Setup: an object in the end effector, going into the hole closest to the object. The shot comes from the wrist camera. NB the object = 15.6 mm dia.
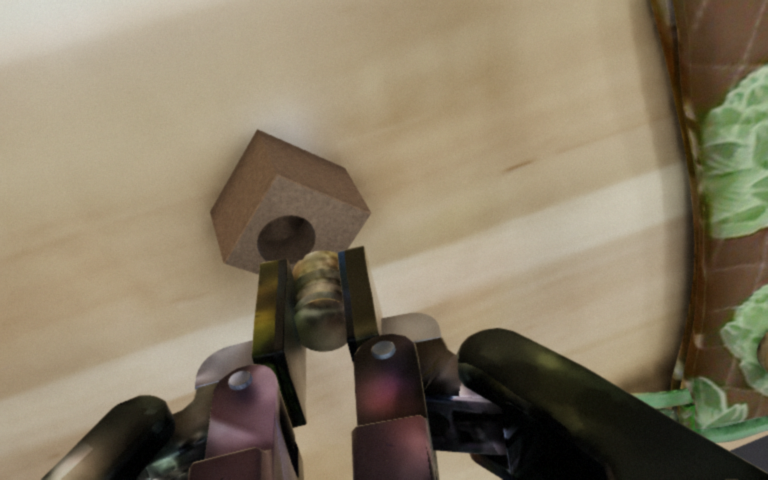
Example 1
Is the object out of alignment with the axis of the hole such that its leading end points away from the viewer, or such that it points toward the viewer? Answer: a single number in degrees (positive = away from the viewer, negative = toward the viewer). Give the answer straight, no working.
8
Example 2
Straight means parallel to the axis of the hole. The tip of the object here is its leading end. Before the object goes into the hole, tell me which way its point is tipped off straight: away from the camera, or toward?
Away
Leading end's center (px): (322, 274)
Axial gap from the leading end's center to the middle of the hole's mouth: 28.5 mm
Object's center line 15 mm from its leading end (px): (324, 308)
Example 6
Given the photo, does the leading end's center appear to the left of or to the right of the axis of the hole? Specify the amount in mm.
5.3 mm right
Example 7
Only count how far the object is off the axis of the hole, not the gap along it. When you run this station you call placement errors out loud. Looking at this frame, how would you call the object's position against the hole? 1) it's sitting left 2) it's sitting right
2
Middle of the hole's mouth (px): (286, 240)
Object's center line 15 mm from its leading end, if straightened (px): (338, 311)
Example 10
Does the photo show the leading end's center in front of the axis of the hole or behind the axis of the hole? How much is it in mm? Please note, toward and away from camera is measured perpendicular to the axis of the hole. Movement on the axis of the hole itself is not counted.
6.5 mm in front
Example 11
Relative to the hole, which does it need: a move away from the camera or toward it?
away
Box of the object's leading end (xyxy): [291, 248, 353, 300]
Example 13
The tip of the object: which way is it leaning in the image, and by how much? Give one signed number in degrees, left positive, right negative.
-11°
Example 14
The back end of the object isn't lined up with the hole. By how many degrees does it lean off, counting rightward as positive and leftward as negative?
-11°
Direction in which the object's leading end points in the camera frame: [-0.10, -0.49, 0.87]
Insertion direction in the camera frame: [-0.31, -0.54, 0.78]
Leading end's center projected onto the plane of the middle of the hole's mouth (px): (297, 216)
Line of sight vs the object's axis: 32°
